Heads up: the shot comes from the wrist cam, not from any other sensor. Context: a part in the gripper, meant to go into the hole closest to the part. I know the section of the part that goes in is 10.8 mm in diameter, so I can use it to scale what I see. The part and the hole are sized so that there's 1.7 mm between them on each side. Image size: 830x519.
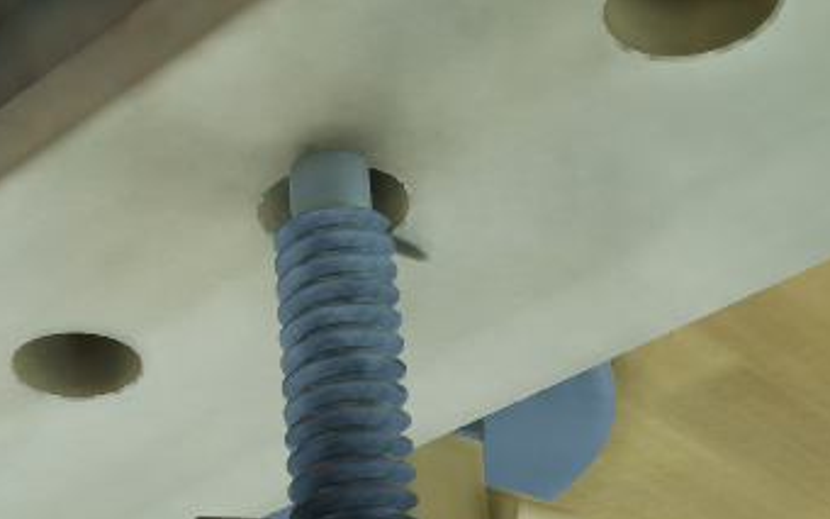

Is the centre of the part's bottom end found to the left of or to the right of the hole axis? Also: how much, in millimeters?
left, 0.4 mm
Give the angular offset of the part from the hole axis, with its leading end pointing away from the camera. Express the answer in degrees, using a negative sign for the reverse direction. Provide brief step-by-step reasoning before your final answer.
If it were straight, the part would be seen about 54° from end-on
It's seen about 61° from end-on
Its back end leans 61 - 54 = 7° further from the camera, so its leading end points nearer to the camera
Answer: -7
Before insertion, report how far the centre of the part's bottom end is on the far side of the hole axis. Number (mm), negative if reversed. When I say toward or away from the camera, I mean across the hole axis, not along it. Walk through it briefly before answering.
Leading end at [327, 164], hole at [335, 209]
Gap along the axis ≈ 1.2 mm
Pushed straight in, it lands at [327, 154]
Its miss has a component of 55.8 px nearer to the camera
Scale that way ≈ 6.09 px/mm
Offset = 55.8 / 6.09 = 9.2 mm
Answer: -9.2
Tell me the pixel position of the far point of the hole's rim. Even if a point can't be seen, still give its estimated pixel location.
[337, 250]
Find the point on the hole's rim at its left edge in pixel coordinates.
[260, 214]
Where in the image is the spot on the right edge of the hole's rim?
[410, 204]
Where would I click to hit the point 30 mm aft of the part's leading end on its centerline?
[350, 467]
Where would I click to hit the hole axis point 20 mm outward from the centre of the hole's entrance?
[346, 388]
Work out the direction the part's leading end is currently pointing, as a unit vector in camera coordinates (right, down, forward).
[0.00, -0.90, 0.44]
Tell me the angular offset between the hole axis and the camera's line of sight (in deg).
55 degrees
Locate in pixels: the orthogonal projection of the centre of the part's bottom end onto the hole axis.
[335, 220]
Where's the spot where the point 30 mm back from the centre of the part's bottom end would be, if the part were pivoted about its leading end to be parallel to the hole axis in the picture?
[346, 450]
